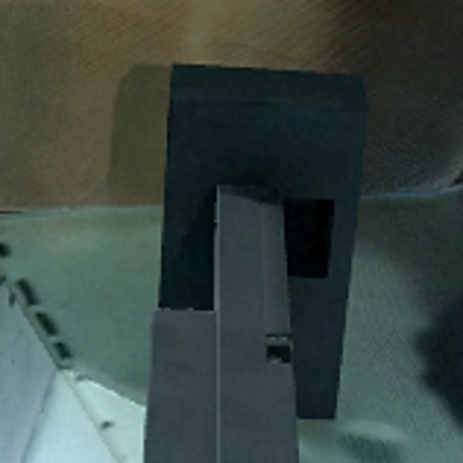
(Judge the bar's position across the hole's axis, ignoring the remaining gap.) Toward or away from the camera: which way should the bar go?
Away from the camera
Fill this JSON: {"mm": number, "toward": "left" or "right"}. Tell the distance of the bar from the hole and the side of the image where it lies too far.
{"mm": 8.1, "toward": "left"}
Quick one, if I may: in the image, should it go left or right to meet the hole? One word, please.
right
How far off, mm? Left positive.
8.1 mm
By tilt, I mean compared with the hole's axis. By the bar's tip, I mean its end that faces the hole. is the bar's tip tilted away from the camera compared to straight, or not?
no
